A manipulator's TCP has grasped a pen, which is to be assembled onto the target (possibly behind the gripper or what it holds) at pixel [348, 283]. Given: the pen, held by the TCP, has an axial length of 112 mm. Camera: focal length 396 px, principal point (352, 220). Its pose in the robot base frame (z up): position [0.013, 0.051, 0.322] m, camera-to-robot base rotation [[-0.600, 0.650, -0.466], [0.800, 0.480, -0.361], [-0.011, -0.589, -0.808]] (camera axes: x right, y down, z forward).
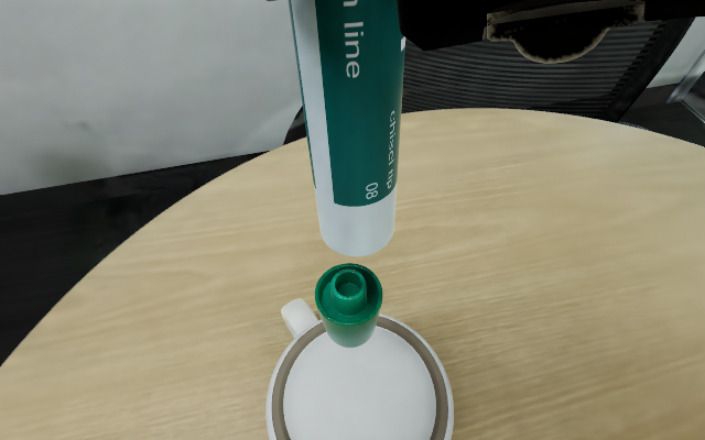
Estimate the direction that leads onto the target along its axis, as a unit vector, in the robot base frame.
[0.00, 0.00, -1.00]

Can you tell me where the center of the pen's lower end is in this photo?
(357, 227)

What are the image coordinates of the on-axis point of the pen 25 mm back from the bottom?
(354, 149)

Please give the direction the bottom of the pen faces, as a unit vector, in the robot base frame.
[0.04, 0.06, -1.00]

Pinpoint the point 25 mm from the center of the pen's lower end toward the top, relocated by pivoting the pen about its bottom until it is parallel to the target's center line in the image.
(356, 154)

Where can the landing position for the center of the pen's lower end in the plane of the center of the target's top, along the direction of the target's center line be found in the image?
(357, 256)

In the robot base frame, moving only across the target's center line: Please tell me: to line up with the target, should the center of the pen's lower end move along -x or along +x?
+x

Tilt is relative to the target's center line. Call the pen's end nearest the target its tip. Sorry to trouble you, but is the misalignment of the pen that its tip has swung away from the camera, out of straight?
No

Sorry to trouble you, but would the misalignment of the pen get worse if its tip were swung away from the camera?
No

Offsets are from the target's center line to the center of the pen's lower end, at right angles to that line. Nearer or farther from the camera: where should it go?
nearer

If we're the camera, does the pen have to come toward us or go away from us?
toward us

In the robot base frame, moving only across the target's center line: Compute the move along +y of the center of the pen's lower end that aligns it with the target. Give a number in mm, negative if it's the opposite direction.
3.1

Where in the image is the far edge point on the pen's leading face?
(356, 200)

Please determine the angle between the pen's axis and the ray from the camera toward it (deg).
38.6°

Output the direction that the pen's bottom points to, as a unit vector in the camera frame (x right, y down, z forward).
[0.03, 0.64, 0.77]

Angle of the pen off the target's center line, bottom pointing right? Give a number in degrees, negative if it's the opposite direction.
1.2
